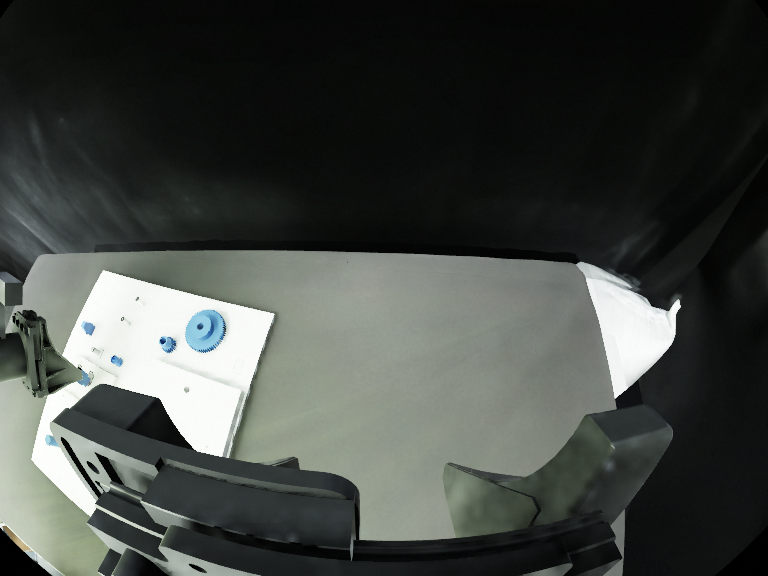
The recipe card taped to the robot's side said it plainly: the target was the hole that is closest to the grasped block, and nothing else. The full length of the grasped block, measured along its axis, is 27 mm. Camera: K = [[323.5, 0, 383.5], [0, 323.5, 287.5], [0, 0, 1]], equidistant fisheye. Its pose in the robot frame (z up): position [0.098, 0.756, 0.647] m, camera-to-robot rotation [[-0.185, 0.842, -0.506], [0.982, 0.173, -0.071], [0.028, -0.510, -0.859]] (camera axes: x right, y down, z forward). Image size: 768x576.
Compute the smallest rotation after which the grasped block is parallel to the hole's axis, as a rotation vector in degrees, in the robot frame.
[-3, 12, 0]
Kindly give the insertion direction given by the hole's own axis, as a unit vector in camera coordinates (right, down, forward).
[-0.03, 0.51, 0.86]
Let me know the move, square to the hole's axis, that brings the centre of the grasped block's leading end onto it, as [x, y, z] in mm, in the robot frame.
[-6.4, -5.4, 0.0]
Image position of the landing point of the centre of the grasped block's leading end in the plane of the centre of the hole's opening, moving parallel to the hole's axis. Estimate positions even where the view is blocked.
[90, 383]
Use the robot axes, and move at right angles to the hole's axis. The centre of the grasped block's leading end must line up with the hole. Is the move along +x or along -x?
-x
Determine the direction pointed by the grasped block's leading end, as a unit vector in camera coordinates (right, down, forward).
[-0.01, 0.68, 0.73]
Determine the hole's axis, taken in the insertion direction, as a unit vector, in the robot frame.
[0.00, 0.00, -1.00]
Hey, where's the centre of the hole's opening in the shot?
[89, 378]
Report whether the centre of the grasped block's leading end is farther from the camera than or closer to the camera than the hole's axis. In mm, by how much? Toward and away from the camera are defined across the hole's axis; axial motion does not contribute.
Can't tell exactly from this view: somewhere between 12.0 mm closer and 1.0 mm closer. A closer look or another angle would help.
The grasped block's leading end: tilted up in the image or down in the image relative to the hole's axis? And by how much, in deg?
Unclear from this view: somewhere between 6° up and 25° down. I'd look again from closer, or from another side.
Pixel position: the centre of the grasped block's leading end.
[87, 382]
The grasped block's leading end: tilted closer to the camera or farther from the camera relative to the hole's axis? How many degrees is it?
Can't tell exactly from this view: somewhere between 25° closer and 6° farther. I'd look again from closer, or from another side.
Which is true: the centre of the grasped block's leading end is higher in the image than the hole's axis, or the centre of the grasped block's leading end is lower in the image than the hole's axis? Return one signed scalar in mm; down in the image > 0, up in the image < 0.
6.8
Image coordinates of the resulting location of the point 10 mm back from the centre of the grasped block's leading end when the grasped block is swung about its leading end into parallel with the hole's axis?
[83, 380]
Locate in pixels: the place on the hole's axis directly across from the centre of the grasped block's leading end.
[87, 377]
